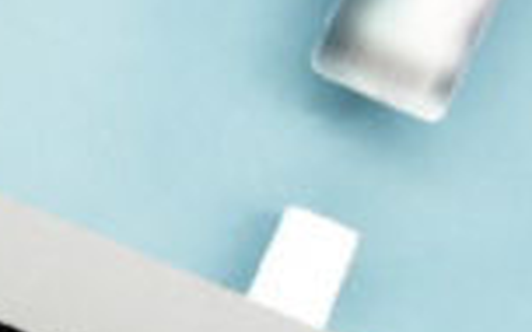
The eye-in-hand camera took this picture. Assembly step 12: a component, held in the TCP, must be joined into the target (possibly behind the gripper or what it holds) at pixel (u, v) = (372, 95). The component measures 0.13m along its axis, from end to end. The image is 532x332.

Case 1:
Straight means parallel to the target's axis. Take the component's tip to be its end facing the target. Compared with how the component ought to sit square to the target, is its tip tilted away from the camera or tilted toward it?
Away from the camera
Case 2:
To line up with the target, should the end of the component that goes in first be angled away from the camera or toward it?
toward
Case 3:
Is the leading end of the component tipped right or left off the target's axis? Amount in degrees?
left, 2°
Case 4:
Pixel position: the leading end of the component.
(323, 220)
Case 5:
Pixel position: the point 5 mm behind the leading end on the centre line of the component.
(298, 279)
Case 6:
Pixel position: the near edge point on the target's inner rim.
(371, 97)
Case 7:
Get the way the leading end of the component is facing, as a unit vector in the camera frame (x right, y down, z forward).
[0.38, -0.92, -0.09]
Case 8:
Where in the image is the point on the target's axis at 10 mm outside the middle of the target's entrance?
(318, 214)
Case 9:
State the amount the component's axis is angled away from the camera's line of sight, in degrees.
86°
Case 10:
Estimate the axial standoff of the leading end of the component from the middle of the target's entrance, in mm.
10.5 mm
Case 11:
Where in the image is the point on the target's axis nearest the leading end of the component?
(315, 220)
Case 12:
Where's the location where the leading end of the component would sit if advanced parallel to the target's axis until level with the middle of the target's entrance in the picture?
(380, 97)
